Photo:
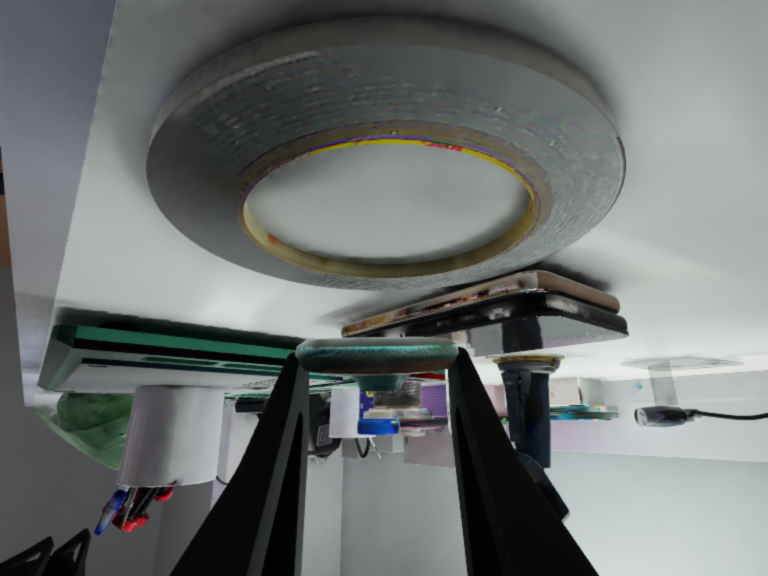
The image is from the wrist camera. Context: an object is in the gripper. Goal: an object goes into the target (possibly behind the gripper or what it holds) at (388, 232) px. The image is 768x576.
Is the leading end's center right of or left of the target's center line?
left
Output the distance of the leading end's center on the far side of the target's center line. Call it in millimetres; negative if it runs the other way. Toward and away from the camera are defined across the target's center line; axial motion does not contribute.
4.2
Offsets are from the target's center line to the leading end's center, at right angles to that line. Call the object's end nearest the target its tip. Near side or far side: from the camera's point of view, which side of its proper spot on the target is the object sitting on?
Far side
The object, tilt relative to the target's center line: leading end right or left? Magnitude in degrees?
0.5 deg left
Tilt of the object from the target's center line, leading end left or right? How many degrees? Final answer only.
0.5 deg left
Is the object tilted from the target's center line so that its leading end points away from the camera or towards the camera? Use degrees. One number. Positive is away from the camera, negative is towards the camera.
-10.9
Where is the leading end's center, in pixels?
(377, 337)
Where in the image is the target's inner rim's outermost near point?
(390, 142)
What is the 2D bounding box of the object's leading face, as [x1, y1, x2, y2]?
[300, 336, 452, 338]
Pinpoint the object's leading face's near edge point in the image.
(375, 337)
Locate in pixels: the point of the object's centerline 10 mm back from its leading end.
(377, 374)
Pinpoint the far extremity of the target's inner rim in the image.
(387, 278)
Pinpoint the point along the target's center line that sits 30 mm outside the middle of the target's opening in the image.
(389, 335)
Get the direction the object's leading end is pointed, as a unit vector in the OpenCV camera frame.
[-0.01, -0.99, 0.12]
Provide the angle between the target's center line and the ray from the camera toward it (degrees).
64.3
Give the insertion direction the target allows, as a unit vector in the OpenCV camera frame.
[-0.01, -0.95, 0.31]
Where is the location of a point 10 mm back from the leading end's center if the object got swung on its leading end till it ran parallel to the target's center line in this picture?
(377, 374)
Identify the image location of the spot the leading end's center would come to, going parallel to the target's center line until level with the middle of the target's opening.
(377, 238)
